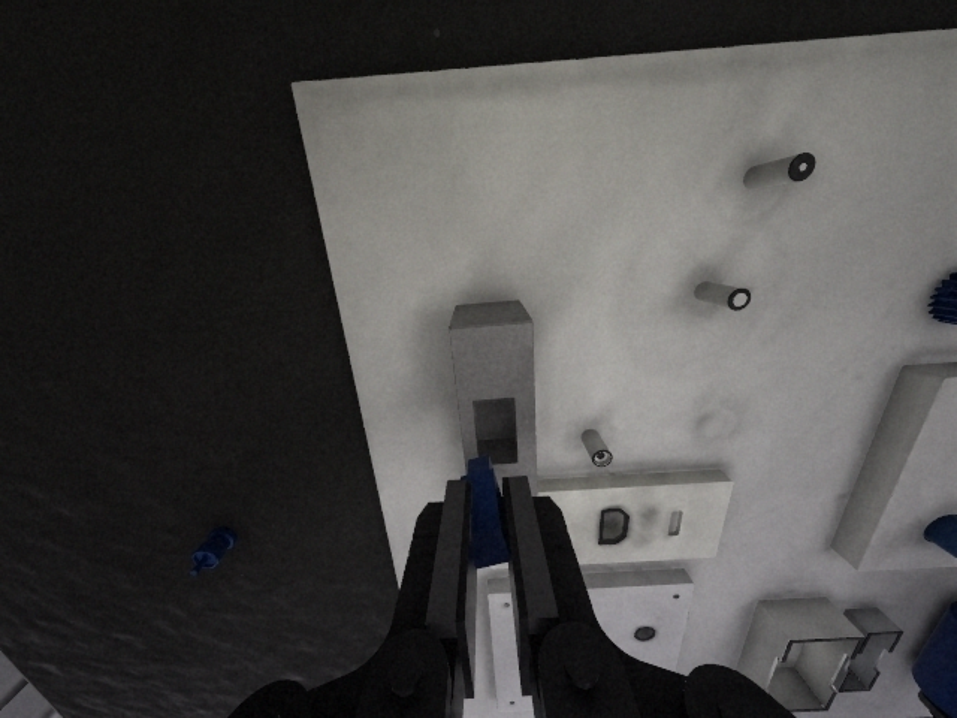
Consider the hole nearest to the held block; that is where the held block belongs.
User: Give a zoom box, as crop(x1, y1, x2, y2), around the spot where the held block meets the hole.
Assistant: crop(370, 300, 680, 610)
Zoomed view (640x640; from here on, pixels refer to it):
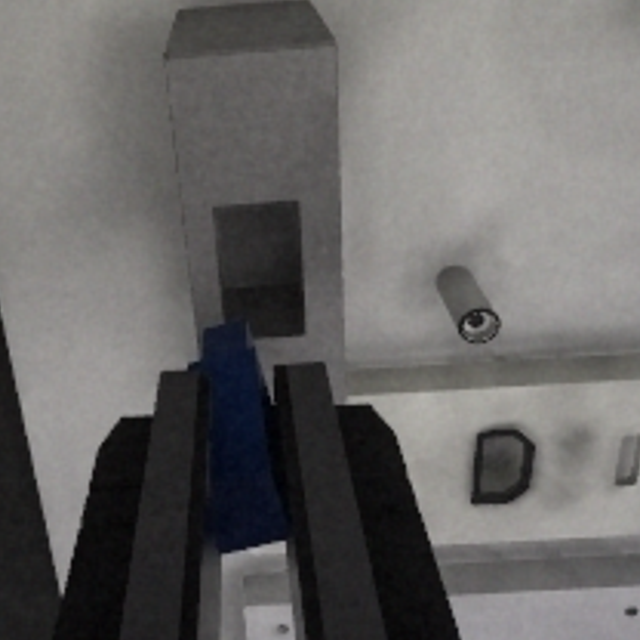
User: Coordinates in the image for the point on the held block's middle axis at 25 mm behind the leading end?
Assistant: (244, 510)
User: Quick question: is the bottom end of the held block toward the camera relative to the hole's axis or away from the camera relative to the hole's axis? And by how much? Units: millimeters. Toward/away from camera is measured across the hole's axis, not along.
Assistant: Away, 9.5 mm
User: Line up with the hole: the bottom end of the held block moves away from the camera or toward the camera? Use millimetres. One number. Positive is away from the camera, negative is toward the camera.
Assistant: -9.5
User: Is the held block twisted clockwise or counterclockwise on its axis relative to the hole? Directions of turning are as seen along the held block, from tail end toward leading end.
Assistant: Counterclockwise
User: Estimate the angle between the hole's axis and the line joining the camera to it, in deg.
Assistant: 33°
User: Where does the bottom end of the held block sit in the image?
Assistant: (241, 376)
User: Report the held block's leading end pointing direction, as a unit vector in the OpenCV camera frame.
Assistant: [0.01, -0.24, 0.97]
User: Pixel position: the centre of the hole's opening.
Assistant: (260, 273)
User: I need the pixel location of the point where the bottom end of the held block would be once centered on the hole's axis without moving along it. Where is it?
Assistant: (265, 321)
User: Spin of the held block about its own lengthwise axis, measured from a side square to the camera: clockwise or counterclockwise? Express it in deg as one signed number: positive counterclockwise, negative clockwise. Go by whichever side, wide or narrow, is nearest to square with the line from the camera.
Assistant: 15
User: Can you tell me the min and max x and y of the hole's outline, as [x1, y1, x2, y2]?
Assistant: [211, 199, 306, 341]
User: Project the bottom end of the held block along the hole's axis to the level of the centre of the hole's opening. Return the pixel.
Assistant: (239, 324)
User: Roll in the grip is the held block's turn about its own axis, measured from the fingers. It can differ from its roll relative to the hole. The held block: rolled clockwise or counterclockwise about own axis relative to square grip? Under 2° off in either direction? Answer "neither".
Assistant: Counterclockwise
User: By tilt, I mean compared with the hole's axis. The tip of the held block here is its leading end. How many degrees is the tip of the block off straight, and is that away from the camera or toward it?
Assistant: 6°, away from the camera
